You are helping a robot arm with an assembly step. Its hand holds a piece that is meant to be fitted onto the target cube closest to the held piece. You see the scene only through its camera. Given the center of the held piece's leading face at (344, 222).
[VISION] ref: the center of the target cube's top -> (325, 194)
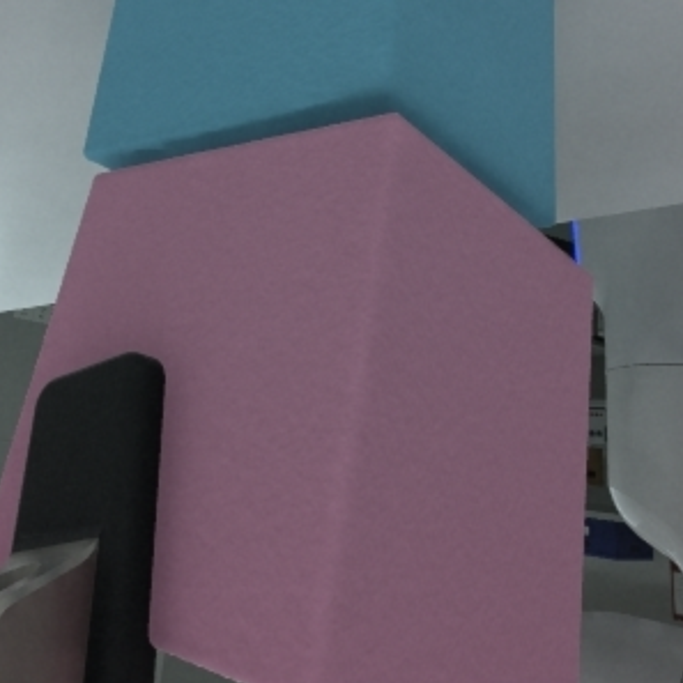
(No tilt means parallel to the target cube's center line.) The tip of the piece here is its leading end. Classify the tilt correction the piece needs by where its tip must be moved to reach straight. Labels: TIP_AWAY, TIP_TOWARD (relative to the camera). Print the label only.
TIP_TOWARD

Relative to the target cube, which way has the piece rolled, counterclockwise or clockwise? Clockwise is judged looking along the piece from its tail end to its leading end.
Counterclockwise

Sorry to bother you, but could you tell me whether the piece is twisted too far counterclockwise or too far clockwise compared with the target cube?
Counterclockwise

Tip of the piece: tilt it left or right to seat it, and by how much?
Left by 4.5°

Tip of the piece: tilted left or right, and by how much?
Right by 4.5°

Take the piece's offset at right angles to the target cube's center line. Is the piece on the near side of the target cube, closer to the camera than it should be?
Yes

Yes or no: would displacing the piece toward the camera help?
No
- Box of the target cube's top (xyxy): [76, 91, 560, 251]
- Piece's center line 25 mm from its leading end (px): (319, 373)
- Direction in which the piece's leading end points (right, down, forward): [0.18, -0.90, 0.39]
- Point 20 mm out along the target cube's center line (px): (314, 309)
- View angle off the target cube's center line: 71.5°
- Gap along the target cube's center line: 5.7 mm
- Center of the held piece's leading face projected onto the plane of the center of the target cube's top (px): (347, 190)
